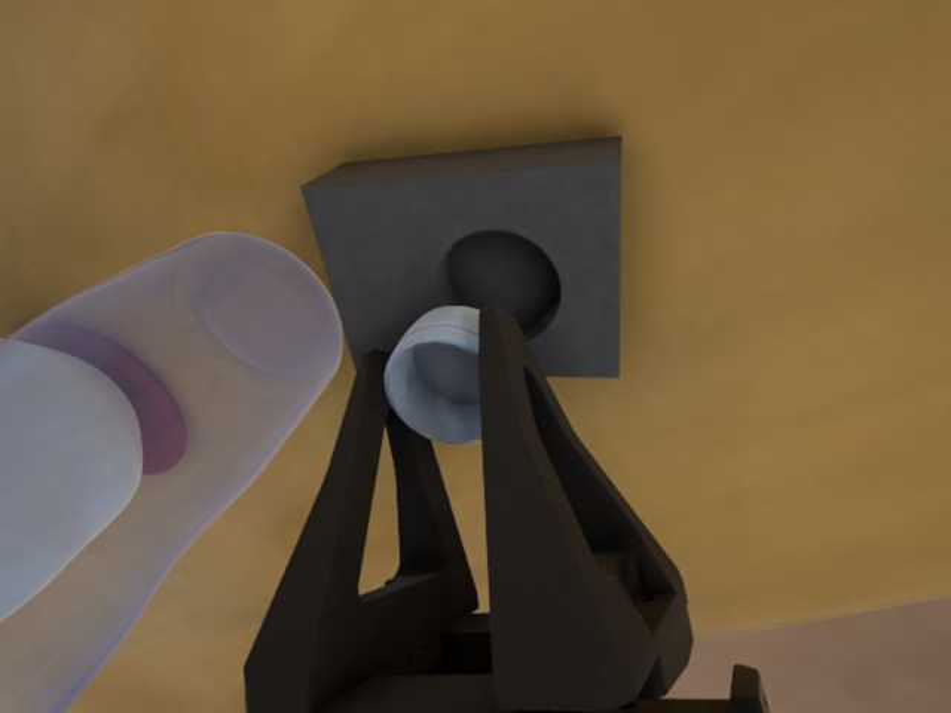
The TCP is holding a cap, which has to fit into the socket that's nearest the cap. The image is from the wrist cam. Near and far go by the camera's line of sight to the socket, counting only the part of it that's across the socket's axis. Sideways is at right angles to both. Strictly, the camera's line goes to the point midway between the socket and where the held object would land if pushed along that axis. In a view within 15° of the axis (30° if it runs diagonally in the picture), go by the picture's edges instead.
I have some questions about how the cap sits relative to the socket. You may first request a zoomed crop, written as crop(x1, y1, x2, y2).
crop(370, 180, 670, 480)
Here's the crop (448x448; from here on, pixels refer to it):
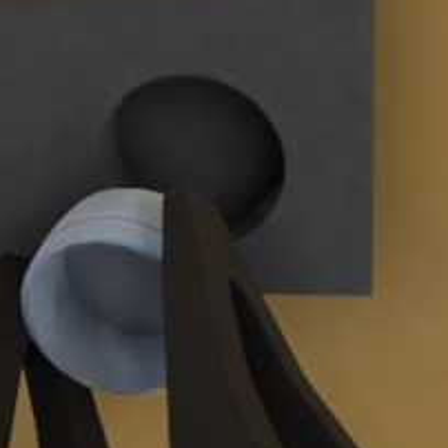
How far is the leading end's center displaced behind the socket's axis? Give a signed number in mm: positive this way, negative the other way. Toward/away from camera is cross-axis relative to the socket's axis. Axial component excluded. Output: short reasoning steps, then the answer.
Leading end at (141, 266), socket at (189, 166)
Gap along the axis ≈ 8.9 mm
Pushed straight in, it lands at (152, 241)
Its miss has a component of 83.4 px away from the viewer
Scale that way ≈ 4.58 px/mm
Offset = 83.4 / 4.58 = 18.2 mm
So: +18.2
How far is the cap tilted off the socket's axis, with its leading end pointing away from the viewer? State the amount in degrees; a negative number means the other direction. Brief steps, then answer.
If it were straight, the cap would be seen about 36° from end-on
It's seen about 34° from end-on
Its rear end leans 36 - 34 = 2° toward the viewer, so its leading end points away from the viewer
So: +2
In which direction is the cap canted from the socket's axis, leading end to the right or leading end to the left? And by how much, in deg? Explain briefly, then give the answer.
Leading end at (141, 266)
10 mm back along its center line: (125, 293)
If it were straight, that would be at (126, 296)
The difference has a component of 3.0 px to the left
At about 5.73 px/mm, that's 3.0 / 5.73 = 0.5 mm
Its rear end leans asin(0.5 / 10) = 3° that way, so its leading end points to the right
So: right, 3°
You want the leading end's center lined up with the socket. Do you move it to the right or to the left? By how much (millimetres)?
right, 0.5 mm
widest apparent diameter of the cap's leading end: 176 px
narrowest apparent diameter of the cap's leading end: 146 px
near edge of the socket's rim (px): (227, 84)
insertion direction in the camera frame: [0.23, -0.53, 0.81]
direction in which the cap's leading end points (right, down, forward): [0.26, -0.48, 0.84]
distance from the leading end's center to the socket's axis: 18.2 mm
